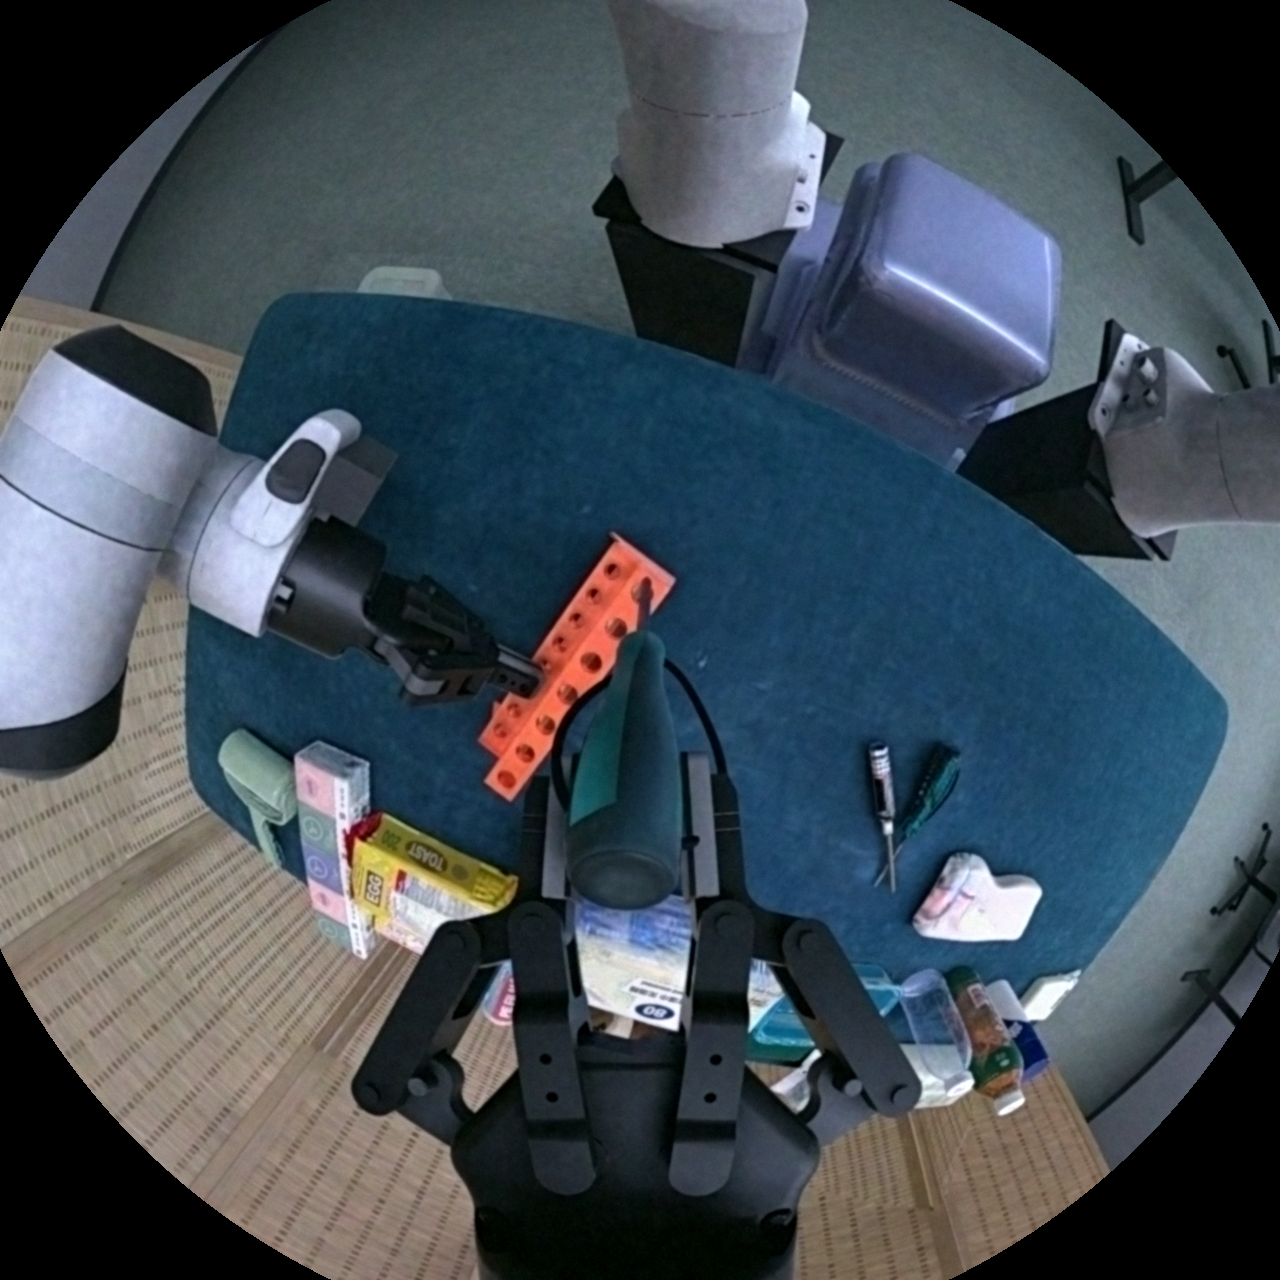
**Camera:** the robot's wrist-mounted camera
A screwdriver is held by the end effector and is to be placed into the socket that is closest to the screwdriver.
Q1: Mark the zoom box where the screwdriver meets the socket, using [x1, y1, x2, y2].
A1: [570, 510, 680, 620]
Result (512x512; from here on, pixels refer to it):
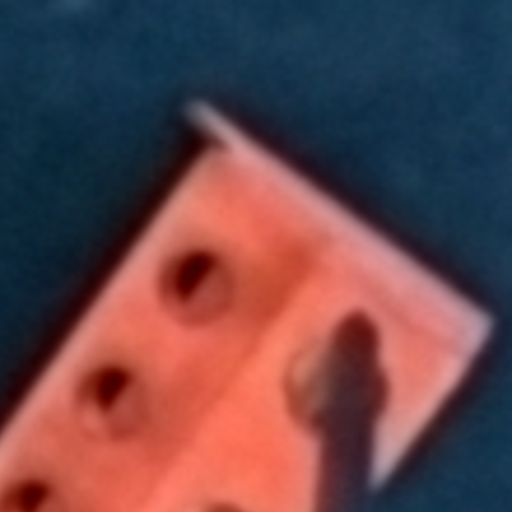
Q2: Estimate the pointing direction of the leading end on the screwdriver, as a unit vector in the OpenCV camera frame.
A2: [0.04, -0.41, 0.91]
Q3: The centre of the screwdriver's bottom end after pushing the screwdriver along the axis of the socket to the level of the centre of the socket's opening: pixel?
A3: (360, 314)
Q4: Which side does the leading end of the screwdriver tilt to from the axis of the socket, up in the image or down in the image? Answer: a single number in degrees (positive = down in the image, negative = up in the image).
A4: -14
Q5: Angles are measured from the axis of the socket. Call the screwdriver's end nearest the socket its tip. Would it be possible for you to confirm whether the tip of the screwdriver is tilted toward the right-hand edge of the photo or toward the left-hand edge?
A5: It is tilted toward the left-hand edge.
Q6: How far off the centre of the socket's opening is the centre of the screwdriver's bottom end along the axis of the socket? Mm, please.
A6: Unclear when looking along the axis: roughly 0 to 11 mm. A side view would help.
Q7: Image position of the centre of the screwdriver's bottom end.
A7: (357, 316)
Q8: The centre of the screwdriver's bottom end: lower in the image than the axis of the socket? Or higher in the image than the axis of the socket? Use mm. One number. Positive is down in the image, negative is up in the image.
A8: -9.3
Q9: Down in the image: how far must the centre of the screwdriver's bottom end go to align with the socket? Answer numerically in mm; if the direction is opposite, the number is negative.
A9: 9.3
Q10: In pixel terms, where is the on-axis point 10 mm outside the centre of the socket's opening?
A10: (326, 398)
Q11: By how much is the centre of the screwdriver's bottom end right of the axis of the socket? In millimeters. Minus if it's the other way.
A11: 3.0
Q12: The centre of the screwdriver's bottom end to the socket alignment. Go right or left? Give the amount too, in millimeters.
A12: left, 3.0 mm
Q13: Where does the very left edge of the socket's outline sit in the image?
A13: (283, 390)
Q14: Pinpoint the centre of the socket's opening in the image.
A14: (335, 391)
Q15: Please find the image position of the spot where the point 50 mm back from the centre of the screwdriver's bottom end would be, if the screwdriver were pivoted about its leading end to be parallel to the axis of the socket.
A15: (311, 343)
